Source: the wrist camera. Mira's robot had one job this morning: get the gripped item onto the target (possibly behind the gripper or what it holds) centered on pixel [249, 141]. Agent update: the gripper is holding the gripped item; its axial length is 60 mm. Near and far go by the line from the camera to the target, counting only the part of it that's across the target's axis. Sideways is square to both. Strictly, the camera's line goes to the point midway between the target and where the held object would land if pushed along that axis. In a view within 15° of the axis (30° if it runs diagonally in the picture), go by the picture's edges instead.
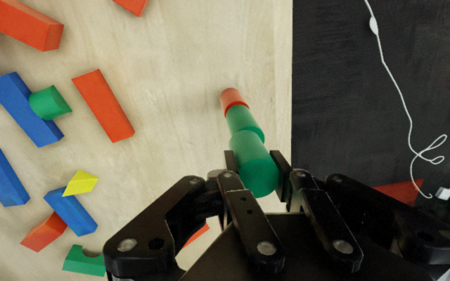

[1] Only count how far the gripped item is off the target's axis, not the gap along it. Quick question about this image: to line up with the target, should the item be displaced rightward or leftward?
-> It should be displaced rightward.
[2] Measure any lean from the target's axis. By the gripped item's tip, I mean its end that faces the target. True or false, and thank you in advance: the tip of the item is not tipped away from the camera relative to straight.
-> False
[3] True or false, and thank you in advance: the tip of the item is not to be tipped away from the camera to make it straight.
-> True
